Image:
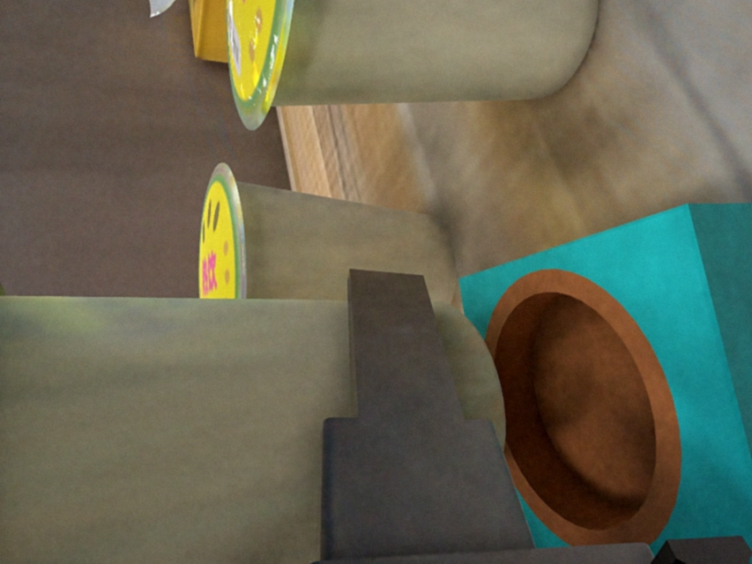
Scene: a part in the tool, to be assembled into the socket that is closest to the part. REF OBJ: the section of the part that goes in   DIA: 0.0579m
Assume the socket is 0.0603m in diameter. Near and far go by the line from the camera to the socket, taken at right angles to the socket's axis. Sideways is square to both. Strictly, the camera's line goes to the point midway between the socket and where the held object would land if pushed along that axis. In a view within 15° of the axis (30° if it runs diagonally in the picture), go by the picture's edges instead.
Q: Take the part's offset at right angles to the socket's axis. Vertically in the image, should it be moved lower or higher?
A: Lower
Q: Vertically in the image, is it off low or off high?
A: High
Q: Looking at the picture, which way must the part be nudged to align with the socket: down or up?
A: Down
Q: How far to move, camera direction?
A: 24.3 mm toward the camera.
